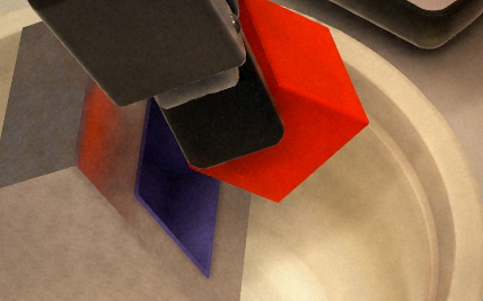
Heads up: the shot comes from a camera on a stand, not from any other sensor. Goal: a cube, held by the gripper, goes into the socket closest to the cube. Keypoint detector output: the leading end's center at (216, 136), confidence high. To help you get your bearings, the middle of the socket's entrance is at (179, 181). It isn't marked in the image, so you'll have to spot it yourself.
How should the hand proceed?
Swing the cube's rear end 23° toward the bottom of the picture and 3° further from the camera, pivoting on its leading end. Roll it 15° clockwise, as seen from its rear end. Shift the cube 7 mm toward the bottom of the picture and 2 mm further from the camera. Then slide it straight in.
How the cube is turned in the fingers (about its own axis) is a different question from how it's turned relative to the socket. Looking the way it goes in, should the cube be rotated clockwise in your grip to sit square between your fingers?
Yes
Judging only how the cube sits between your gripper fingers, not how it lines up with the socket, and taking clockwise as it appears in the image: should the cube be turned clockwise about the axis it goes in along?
Yes
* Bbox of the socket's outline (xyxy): [137, 90, 218, 271]
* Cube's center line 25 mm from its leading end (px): (293, 68)
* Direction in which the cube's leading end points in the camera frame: [-0.66, 0.59, 0.47]
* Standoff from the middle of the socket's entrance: 13 mm
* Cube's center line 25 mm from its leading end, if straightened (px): (315, 107)
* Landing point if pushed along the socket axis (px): (165, 151)
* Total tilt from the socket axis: 23°
